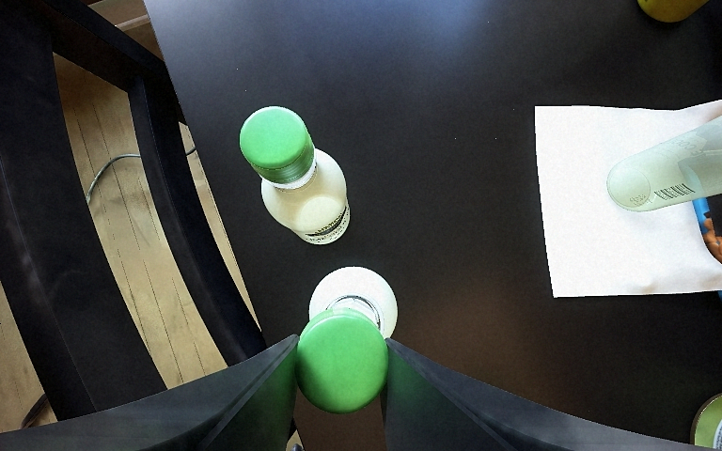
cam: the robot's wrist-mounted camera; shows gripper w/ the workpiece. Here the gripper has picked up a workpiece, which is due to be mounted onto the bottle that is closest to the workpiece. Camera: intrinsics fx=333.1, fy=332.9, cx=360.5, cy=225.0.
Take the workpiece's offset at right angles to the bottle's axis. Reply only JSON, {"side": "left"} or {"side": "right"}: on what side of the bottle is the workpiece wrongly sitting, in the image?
{"side": "left"}
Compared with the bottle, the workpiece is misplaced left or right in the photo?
Left
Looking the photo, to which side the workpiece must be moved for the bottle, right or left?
Right
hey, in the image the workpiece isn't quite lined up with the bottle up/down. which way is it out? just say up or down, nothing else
down
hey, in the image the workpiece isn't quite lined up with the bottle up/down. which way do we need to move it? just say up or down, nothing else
up
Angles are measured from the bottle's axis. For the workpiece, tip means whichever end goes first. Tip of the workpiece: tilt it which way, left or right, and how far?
5° to the right
